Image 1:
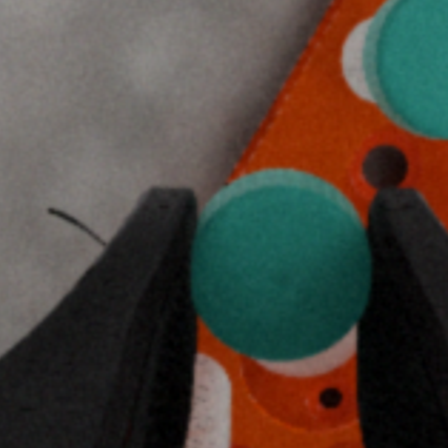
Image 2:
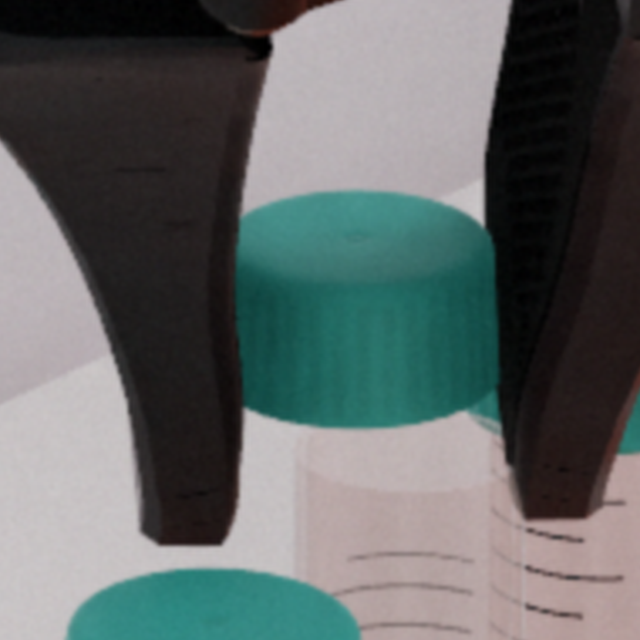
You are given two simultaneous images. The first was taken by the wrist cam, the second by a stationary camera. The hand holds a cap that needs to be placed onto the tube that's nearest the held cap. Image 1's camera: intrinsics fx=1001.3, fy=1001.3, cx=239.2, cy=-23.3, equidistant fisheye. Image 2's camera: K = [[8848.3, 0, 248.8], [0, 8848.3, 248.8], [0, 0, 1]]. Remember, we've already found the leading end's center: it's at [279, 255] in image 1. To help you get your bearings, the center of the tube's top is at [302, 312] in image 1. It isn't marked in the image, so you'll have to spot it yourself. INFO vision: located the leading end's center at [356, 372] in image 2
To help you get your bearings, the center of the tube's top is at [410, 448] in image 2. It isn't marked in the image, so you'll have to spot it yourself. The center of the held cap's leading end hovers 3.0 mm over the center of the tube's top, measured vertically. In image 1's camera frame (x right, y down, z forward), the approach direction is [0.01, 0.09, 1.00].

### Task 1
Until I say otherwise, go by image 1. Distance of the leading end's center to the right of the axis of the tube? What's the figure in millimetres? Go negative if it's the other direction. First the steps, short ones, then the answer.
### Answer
Leading end at [279, 255], tube at [302, 312]
Gap along the axis ≈ 3.0 mm
Pushed straight on, it lands at [278, 251]
Its miss has a component of 24.4 px left
Scale that way ≈ 8.2 px/mm
Offset = 24.4 / 8.2 = 3.0 mm
Final answer: -3.0
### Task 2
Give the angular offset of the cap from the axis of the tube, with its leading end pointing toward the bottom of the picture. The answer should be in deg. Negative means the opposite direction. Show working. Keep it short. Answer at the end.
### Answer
Leading end at [279, 255]
10 mm back along its center line: [280, 276]
If it were straight, that would be at [281, 273]
The difference has a component of 3.2 px toward the bottom of the picture
At about 8.87 px/mm, that's 3.2 / 8.87 = 0.4 mm
Its rear end leans asin(0.4 / 10) = 2° that way, so its leading end points toward the top of the picture
Final answer: -2
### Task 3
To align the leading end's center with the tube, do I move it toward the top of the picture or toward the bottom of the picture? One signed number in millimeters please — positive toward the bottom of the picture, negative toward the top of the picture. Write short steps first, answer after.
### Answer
Leading end at [279, 255], tube at [302, 312]
Gap along the axis ≈ 3.0 mm
Pushed straight on, it lands at [278, 251]
Its miss has a component of 61.8 px toward the top of the picture
Scale that way ≈ 7.89 px/mm
Offset = 61.8 / 7.89 = 7.8 mm
Final answer: 7.8
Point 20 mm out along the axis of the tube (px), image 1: [312, 359]
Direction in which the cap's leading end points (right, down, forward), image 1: [0.02, 0.05, 1.00]
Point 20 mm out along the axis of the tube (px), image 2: [414, 188]
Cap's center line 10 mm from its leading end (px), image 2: [356, 245]
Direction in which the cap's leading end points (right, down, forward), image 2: [0.00, 0.92, 0.38]
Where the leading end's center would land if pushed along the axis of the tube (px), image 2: [355, 410]
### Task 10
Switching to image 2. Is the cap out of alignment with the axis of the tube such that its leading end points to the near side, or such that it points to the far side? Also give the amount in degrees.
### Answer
2 degrees to the far side
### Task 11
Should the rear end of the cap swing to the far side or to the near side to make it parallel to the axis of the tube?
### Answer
Far side
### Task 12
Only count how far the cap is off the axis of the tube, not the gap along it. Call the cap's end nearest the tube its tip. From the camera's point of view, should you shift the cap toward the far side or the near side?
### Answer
The near side
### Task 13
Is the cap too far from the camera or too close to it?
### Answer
Too far from the camera, by 7.4 mm.
